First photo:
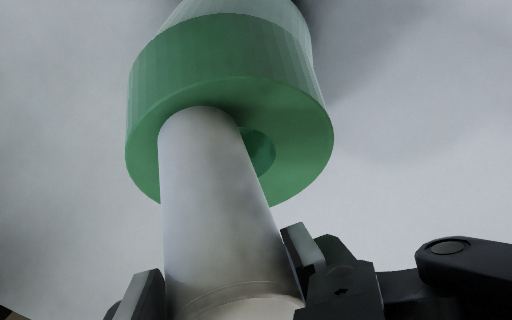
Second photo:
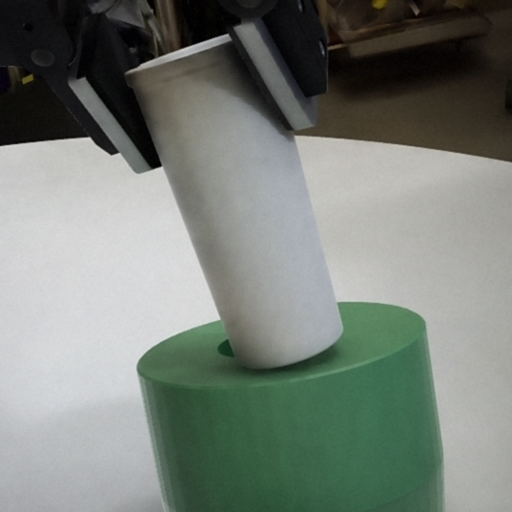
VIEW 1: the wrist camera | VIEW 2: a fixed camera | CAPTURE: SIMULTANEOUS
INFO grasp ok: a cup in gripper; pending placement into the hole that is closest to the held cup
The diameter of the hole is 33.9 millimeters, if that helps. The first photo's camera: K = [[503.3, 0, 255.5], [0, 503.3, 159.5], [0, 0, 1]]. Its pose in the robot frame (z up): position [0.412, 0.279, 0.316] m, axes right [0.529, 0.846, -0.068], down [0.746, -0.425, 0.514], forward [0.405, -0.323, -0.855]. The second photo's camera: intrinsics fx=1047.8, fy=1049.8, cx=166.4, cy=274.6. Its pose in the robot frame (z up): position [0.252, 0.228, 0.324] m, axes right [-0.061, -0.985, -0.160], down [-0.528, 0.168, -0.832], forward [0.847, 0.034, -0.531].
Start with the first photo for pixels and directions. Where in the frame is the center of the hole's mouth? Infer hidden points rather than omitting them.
(232, 158)
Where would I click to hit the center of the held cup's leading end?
(198, 138)
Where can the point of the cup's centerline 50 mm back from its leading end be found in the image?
(222, 248)
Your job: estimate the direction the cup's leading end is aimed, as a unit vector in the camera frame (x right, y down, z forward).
[-0.22, -0.64, 0.74]
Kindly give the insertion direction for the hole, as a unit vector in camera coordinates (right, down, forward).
[-0.14, -0.75, 0.64]
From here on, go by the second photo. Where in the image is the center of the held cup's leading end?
(289, 344)
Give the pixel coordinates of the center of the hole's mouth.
(278, 339)
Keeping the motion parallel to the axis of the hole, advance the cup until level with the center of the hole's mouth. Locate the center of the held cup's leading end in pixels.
(291, 356)
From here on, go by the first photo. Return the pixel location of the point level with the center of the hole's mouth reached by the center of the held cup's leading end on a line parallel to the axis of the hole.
(198, 132)
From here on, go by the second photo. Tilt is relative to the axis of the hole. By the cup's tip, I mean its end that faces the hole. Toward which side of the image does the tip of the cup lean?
Right
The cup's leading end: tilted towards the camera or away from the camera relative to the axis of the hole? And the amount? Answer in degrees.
Away, 5°
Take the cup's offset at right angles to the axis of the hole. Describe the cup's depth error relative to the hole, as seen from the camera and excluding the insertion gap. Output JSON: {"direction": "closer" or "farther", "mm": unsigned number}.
{"direction": "closer", "mm": 20}
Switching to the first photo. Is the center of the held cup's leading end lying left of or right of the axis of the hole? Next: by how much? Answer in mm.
Left, 11 mm
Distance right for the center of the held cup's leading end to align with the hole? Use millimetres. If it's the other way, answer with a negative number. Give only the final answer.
11
